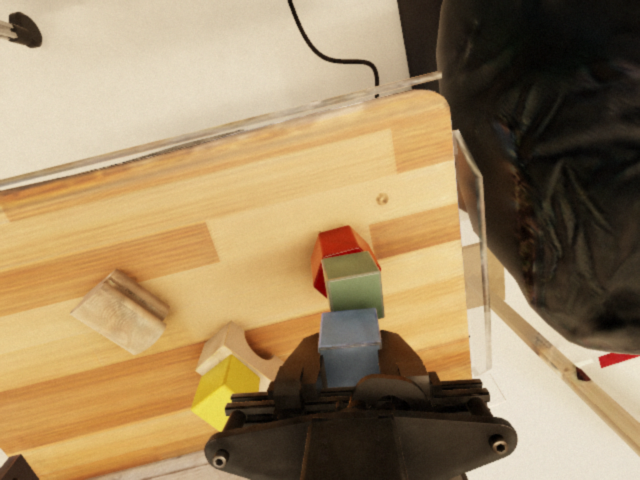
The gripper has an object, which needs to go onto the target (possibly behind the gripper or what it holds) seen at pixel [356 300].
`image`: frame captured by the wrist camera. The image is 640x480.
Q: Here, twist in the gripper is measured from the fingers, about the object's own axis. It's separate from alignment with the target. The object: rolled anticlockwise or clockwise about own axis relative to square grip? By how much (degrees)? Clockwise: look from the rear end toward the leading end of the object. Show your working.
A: Across its leading end, its midline runs from (323, 334) to (377, 329)
Square in the fingers, that would run from (324, 334) to (377, 329)
So it's rolled about 1° clockwise
Final answer: clockwise, 1°
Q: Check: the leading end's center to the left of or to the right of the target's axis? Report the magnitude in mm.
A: left, 8.5 mm
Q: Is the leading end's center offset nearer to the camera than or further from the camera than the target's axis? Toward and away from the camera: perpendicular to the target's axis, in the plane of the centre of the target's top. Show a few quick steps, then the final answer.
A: Leading end at (350, 331), target at (356, 300)
Gap along the axis ≈ 2.8 mm
Pushed straight on, it lands at (349, 328)
Its miss has a component of 25.0 px further from the camera
Scale that way ≈ 1.56 px/mm
Offset = 25.0 / 1.56 = 16.0 mm
Final answer: further
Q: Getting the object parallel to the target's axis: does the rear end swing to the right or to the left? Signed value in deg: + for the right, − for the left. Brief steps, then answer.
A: Leading end at (350, 331)
20 mm back along its center line: (354, 357)
If it were straight, that would be at (357, 356)
The difference has a component of 3.8 px to the left
At about 2.05 px/mm, that's 3.8 / 2.05 = 1.9 mm
Its rear end leans asin(1.9 / 20) = 5° that way, so its leading end points to the right
Final answer: 5
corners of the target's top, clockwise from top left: (326, 280), (381, 271), (384, 319), (332, 327)
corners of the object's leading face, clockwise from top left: (320, 311), (375, 306), (378, 351), (326, 355)
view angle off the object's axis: 37°
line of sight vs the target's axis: 33°
